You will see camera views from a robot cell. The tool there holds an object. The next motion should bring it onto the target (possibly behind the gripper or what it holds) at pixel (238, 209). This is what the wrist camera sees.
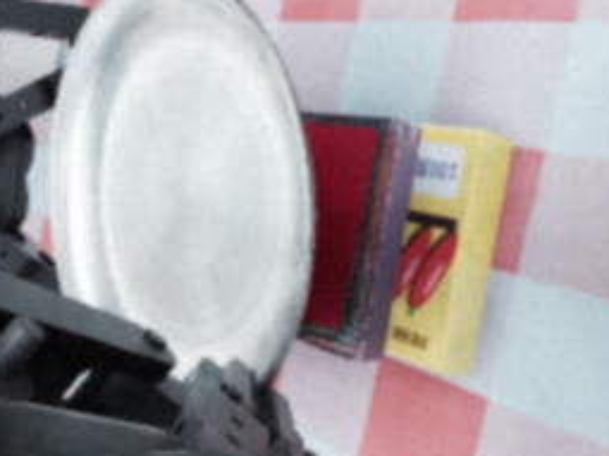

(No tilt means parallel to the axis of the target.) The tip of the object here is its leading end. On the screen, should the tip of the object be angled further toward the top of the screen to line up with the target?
No
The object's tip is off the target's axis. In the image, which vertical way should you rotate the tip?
Down
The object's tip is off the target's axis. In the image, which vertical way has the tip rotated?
Up
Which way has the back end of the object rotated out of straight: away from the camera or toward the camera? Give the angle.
Away from the camera, 7°
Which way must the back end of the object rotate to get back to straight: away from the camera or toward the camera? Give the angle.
Toward the camera, 7°
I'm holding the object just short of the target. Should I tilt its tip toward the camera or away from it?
Away from the camera.
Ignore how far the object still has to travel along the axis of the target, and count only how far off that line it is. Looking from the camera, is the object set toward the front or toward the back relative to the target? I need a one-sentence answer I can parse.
It is set toward the front.
